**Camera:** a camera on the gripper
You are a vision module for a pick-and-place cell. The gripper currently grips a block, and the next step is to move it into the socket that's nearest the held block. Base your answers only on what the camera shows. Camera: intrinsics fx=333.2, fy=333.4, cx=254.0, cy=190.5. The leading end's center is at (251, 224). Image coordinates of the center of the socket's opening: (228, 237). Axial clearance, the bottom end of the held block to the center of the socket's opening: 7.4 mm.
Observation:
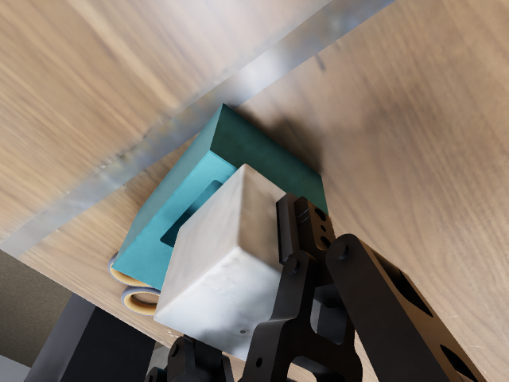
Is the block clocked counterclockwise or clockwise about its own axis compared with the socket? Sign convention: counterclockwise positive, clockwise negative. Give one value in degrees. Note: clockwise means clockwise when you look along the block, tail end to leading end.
-2
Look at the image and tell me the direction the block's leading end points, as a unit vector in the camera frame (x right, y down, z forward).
[0.02, -0.59, 0.81]
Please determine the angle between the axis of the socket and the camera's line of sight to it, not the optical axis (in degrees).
46
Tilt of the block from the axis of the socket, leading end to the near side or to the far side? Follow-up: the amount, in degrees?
2° to the far side
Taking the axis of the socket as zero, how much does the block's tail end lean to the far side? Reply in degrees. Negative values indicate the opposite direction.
-2
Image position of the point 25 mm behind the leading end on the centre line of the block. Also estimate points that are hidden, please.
(250, 262)
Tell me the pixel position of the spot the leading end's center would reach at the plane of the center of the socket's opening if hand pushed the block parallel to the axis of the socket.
(252, 215)
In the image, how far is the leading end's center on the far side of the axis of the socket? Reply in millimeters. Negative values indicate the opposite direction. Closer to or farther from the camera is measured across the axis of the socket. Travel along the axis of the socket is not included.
-18.6
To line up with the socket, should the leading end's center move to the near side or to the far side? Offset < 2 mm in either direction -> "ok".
far side
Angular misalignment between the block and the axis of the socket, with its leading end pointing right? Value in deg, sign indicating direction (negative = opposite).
-1
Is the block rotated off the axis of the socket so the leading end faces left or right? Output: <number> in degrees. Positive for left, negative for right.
1
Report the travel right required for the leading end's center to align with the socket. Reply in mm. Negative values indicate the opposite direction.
-11.9
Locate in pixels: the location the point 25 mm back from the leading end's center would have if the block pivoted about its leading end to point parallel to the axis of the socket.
(248, 263)
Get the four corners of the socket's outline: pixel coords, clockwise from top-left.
(214, 178), (300, 233), (238, 281), (158, 240)
